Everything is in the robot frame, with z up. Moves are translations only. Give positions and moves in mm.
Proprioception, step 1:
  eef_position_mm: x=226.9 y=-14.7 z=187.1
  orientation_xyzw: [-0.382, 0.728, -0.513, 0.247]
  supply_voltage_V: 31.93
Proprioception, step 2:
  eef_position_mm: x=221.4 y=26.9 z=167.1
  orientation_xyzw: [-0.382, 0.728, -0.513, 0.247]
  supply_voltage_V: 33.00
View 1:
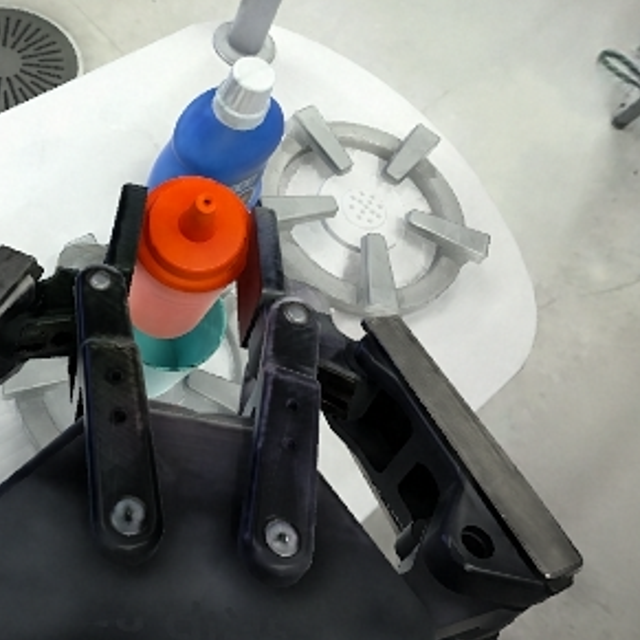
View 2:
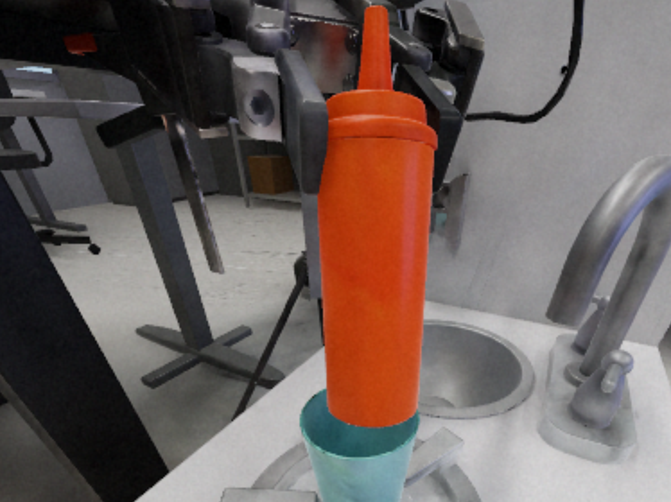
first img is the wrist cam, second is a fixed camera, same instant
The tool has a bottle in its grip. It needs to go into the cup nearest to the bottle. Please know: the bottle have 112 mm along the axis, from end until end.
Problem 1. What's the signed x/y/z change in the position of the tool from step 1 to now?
x=-5.5 y=41.6 z=-20.0
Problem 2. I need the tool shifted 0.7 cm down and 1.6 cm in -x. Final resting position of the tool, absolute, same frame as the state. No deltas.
x=205.4 y=26.9 z=160.1
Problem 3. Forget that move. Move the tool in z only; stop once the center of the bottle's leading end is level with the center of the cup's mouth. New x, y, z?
x=221.4 y=26.9 z=159.8
